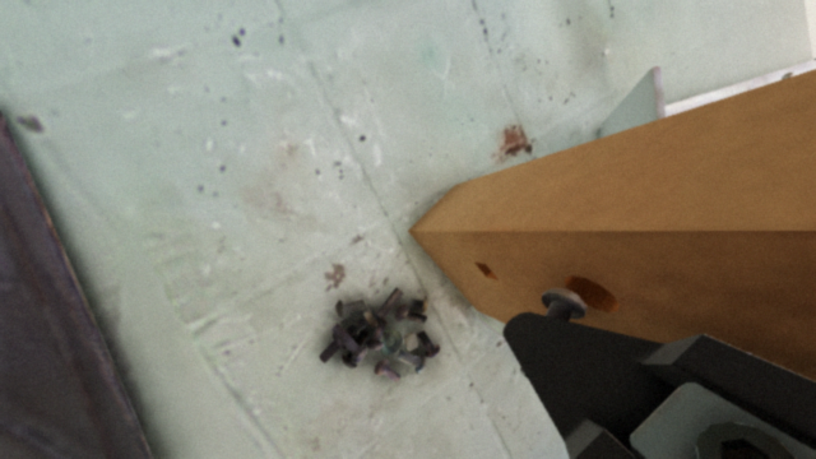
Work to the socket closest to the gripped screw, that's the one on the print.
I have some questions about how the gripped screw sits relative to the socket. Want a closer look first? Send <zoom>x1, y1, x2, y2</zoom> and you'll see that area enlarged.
<zoom>530, 230, 660, 360</zoom>
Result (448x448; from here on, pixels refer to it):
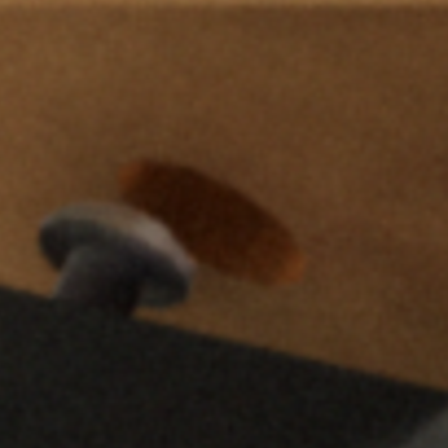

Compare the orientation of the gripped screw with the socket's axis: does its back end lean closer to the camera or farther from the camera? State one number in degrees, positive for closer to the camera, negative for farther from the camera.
+9

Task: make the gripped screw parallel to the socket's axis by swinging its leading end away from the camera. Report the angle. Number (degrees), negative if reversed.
-9

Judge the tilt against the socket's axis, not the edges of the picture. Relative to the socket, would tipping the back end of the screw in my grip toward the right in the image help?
No

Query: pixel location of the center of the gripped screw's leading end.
(124, 233)

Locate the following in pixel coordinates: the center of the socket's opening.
(206, 222)

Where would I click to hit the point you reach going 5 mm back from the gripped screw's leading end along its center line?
(95, 293)

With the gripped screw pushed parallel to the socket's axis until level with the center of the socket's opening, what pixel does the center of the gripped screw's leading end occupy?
(160, 187)

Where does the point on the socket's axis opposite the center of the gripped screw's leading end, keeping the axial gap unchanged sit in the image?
(170, 269)
